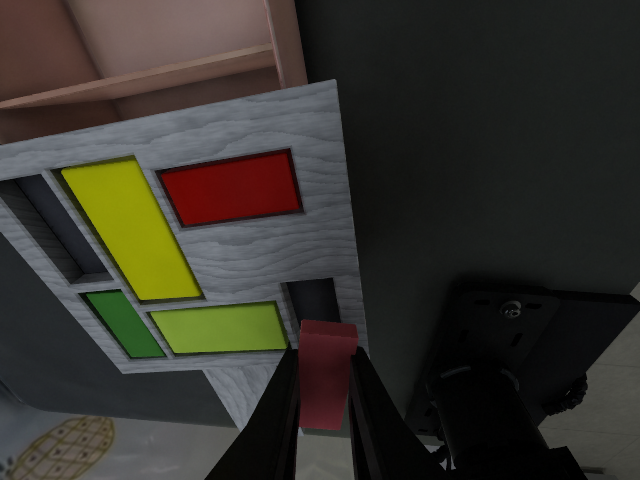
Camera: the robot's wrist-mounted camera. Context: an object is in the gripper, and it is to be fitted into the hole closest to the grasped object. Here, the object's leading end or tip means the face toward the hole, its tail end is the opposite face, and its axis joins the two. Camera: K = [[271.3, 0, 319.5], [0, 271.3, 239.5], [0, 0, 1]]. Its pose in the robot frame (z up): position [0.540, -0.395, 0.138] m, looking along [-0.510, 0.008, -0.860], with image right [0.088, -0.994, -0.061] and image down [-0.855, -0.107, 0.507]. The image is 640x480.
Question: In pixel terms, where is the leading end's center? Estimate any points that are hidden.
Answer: [321, 368]

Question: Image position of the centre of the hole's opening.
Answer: [315, 322]

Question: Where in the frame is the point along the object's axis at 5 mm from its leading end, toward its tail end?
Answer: [322, 380]

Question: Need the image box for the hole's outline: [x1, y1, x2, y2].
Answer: [278, 277, 347, 358]

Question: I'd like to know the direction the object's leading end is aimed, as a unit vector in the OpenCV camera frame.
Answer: [0.00, -0.34, 0.94]

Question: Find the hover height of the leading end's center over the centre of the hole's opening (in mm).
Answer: 20

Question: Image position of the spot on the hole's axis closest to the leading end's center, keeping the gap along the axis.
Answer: [311, 363]

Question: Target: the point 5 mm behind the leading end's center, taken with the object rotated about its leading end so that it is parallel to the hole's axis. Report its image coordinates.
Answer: [321, 381]

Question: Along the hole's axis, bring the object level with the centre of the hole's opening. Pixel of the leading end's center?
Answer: [324, 327]

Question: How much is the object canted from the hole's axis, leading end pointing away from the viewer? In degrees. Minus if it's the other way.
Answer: 11

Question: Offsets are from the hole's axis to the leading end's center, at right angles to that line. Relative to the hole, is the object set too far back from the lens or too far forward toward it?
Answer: Too far back from the lens, 3 mm.

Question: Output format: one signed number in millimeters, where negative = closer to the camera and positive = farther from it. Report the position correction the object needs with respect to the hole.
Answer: -3

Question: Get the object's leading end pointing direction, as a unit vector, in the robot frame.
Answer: [-0.19, 0.05, -0.98]

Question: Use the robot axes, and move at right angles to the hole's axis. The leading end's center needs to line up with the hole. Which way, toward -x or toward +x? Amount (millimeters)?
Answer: 2 mm +x

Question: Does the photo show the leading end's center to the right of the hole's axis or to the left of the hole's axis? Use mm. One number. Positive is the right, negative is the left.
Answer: 4

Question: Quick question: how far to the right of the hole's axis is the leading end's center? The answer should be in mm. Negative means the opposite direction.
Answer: 4

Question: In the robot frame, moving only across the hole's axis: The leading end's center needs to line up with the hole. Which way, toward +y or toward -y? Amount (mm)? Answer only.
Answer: 4 mm +y

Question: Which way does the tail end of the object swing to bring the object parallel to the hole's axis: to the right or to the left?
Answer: Left

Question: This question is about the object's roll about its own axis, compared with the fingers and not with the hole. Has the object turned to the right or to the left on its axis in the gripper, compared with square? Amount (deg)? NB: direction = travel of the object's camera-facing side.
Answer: 7° right

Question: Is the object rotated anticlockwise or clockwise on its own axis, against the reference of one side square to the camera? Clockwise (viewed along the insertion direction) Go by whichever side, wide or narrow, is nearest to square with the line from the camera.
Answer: Clockwise

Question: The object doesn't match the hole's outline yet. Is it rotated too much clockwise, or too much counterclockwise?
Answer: It's rotated too much clockwise.
